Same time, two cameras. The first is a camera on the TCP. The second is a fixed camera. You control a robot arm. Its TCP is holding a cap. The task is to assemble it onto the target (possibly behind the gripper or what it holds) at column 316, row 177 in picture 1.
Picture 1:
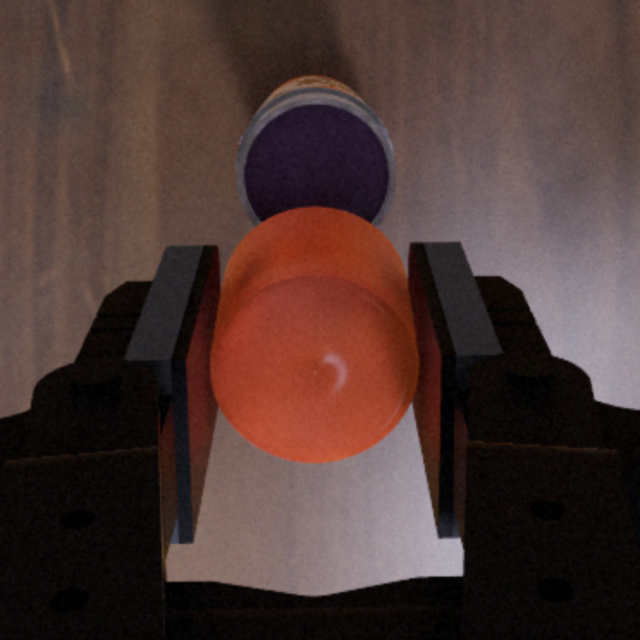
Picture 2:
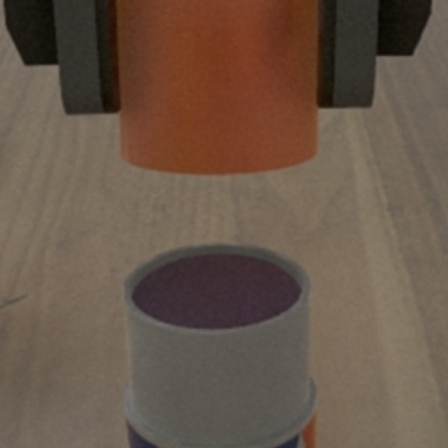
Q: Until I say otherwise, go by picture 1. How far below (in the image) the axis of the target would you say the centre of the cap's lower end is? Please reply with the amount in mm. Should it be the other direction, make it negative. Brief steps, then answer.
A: Leading end at [315, 295], target at [316, 177]
Gap along the axis ≈ 12.0 mm
Pushed straight on, it lands at [314, 278]
Its miss has a component of 100.9 px down in the image
Scale that way ≈ 6.38 px/mm
Offset = 100.9 / 6.38 = 15.8 mm
Final answer: 15.8
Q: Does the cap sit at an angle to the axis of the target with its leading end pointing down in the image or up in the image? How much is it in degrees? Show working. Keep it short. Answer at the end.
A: Leading end at [315, 295]
20 mm back along its center line: [314, 355]
If it were straight, that would be at [316, 329]
The difference has a component of 26.4 px down in the image
At about 7.7 px/mm, that's 26.4 / 7.7 = 3.4 mm
Its tail end leans asin(3.4 / 20) = 10° that way, so its leading end points up in the image
Final answer: Up, 10°
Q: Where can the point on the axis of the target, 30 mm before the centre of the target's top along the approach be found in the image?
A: [318, 204]
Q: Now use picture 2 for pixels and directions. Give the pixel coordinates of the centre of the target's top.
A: [216, 284]
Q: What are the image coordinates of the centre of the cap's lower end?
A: [218, 152]
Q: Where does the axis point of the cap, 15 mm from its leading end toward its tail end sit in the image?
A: [217, 39]
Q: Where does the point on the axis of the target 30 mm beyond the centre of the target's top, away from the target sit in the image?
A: [208, 60]
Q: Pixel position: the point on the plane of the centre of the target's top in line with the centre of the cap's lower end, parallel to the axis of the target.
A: [221, 231]
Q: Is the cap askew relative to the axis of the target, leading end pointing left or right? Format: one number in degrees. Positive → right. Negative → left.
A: -1
